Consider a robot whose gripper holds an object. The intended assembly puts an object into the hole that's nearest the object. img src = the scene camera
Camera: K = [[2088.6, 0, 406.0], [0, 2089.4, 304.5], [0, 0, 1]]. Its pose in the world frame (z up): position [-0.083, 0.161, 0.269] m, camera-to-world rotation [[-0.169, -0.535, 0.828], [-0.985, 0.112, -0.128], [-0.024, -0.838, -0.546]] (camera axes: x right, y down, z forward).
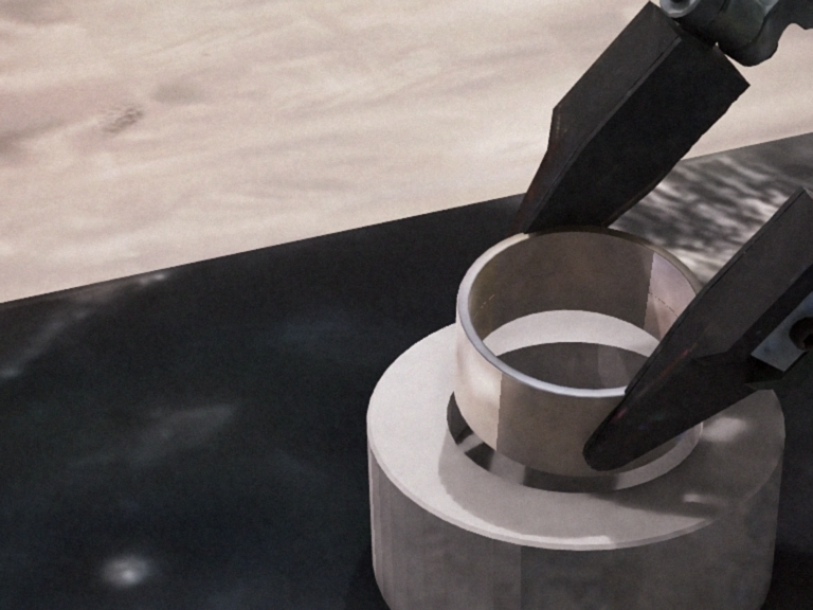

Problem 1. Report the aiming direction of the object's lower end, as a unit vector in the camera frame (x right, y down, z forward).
[-0.02, 0.73, 0.68]

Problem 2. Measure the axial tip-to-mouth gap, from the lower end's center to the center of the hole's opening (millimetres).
5.7

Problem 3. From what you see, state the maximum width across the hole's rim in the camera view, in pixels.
256

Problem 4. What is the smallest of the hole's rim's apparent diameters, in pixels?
150

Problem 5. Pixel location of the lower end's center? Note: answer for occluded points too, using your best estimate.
(575, 386)

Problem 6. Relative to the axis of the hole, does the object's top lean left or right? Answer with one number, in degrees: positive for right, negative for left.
3

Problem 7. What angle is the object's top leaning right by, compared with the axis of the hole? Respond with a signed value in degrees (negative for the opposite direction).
3

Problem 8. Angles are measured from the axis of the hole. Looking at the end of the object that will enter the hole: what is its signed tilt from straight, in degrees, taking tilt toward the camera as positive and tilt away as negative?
-10°

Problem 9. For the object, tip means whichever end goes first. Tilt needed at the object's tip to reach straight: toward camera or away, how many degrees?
Toward, 10°

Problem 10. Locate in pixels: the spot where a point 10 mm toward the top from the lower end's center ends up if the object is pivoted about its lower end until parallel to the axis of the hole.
(576, 340)

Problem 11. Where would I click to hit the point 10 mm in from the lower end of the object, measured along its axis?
(580, 346)

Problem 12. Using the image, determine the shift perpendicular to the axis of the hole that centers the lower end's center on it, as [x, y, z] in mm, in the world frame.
[-0.3, 0.2, 0.0]

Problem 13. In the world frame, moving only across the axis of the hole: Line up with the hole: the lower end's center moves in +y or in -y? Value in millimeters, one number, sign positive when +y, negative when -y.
0.2

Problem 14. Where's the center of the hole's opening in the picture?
(574, 413)

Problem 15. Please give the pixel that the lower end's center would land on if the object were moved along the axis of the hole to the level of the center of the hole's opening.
(575, 412)

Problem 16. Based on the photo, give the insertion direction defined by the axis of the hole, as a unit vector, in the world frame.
[0.00, 0.00, -1.00]

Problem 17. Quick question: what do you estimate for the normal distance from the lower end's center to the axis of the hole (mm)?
0.4
